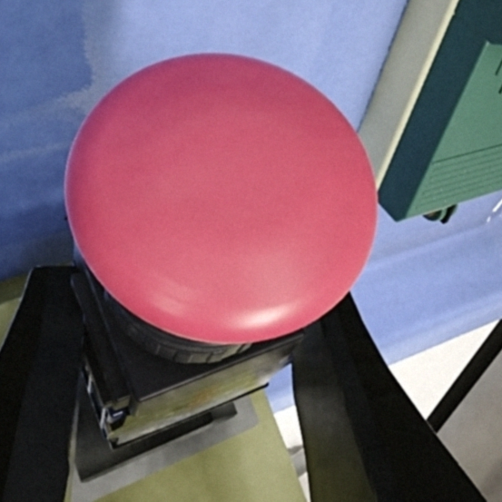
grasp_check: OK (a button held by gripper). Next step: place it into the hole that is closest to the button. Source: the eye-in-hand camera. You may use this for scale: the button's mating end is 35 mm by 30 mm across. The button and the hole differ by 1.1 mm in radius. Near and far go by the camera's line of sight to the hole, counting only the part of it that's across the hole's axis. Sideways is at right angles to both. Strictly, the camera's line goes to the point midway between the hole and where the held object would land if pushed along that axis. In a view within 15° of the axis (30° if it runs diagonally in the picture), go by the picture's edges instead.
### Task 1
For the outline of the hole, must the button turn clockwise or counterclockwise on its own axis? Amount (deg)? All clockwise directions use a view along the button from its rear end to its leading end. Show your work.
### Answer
Across its leading end, its midline runs from (86, 377) to (238, 320)
Matched to the hole, that would run from (87, 379) to (237, 318)
So it's rolled about 1° clockwise
=> counterclockwise, 1 degree
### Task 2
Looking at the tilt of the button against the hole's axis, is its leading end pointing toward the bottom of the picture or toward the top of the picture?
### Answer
down
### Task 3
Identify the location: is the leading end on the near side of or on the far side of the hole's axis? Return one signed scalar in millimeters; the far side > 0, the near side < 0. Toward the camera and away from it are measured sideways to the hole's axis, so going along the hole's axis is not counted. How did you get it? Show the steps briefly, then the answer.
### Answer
Leading end at (165, 348), hole at (138, 374)
Gap along the axis ≈ 13.5 mm
Pushed straight in, it lands at (145, 359)
Its miss has a component of 12.5 px to the far side
Scale that way ≈ 4.46 px/mm
Offset = 12.5 / 4.46 = 2.8 mm
=> 2.8
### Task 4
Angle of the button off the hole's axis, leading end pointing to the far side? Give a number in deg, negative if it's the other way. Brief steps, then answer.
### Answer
Leading end at (165, 348)
50 mm back along its center line: (199, 256)
If it were straight, that would be at (271, 289)
The difference has a component of 44.1 px to the near side
At about 5.83 px/mm, that's 44.1 / 5.83 = 7.6 mm
Its rear end leans asin(7.6 / 50) = 9° that way, so its leading end points to the far side
=> 9
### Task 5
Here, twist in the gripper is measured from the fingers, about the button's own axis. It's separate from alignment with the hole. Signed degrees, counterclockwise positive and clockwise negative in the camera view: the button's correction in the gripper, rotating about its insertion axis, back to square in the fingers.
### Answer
-21°
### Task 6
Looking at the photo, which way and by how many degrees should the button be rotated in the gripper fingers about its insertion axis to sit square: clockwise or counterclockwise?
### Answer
clockwise, 21°
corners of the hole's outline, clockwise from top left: (31, 331), (187, 279), (238, 415), (81, 485)
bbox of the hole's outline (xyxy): [31, 279, 238, 485]
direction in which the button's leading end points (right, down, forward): [-0.18, 0.48, 0.86]
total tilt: 14 degrees
